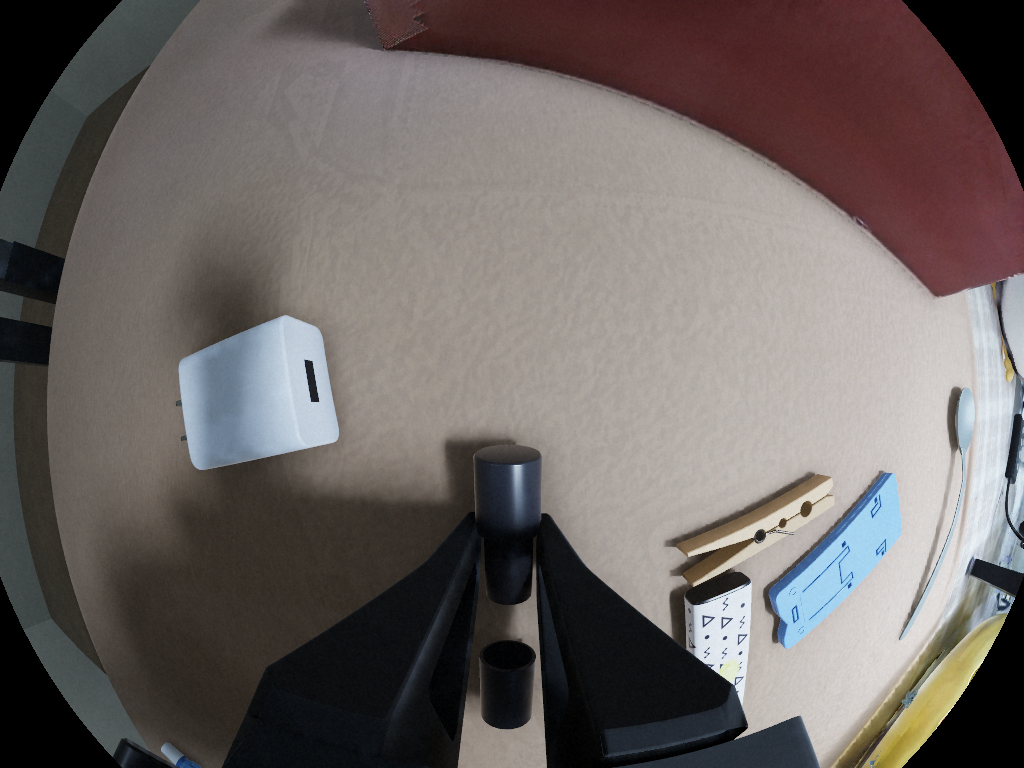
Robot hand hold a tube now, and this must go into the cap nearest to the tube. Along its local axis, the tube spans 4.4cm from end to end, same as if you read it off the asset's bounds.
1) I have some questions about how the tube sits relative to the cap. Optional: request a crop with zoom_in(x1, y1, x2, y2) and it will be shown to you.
zoom_in(300, 360, 610, 670)
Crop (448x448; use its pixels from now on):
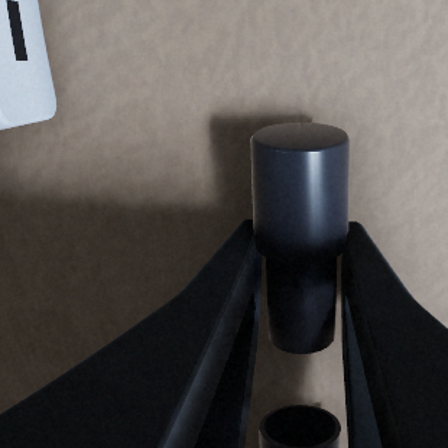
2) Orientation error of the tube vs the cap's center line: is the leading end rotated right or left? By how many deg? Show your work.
Leading end at (301, 334)
30 mm back along its center line: (300, 204)
If it were straight, that would be at (304, 197)
The difference has a component of 3.7 px left
At about 5.34 px/mm, that's 3.7 / 5.34 = 0.7 mm
Its back end leans asin(0.7 / 30) = 1° that way, so its leading end points right
Answer: right, 1°
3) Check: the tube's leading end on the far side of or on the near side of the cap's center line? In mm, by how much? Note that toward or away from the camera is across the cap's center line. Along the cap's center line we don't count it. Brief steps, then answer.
Leading end at (301, 334), cap at (300, 426)
Gap along the axis ≈ 23.5 mm
Pushed straight in, it lands at (299, 421)
Its miss has a component of 4.9 px to the far side
Scale that way ≈ 2.6 px/mm
Offset = 4.9 / 2.6 = 1.9 mm
Answer: far side, 1.9 mm
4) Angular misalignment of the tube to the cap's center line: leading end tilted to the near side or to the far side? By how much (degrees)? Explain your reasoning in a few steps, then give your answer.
If it were straight, the tube would be seen about 61° from end-on
It's seen about 53° from end-on
Its back end leans 61 - 53 = 8° to the near side, so its leading end points to the far side
Answer: far side, 8°
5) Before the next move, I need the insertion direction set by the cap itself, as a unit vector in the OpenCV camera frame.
[-0.02, 1.00, -0.05]
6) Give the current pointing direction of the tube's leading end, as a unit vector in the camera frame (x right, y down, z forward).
[0.00, 0.99, 0.10]
